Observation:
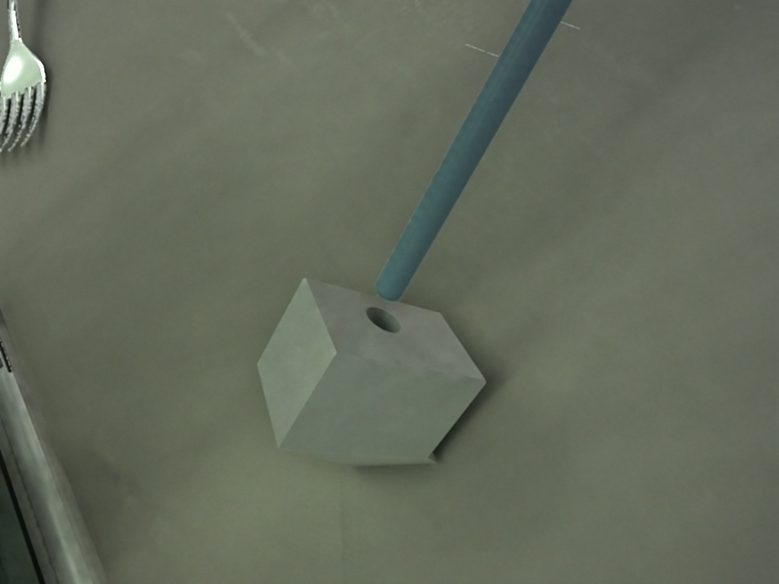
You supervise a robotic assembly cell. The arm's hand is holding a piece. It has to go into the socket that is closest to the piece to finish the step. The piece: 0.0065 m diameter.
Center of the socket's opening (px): (383, 319)
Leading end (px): (385, 294)
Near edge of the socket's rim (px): (378, 327)
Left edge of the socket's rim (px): (366, 309)
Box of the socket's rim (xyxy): [366, 307, 400, 332]
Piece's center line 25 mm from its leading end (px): (440, 198)
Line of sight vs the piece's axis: 63°
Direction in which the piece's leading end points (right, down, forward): [-0.44, 0.78, 0.45]
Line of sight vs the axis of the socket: 64°
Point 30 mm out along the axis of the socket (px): (453, 209)
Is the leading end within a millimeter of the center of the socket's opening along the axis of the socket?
No
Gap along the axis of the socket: 6.1 mm
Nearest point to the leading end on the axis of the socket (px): (396, 299)
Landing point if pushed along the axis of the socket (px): (372, 315)
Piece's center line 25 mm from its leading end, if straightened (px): (445, 199)
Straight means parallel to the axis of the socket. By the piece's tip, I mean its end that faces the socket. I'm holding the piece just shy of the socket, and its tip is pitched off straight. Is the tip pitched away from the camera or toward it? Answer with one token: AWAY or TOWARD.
AWAY
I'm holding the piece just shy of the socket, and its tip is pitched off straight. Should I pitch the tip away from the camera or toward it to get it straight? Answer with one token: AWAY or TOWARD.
TOWARD
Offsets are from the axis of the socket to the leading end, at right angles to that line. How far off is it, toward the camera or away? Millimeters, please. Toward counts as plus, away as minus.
+1.3 mm
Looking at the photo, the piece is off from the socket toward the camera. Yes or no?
Yes
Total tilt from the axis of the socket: 4°
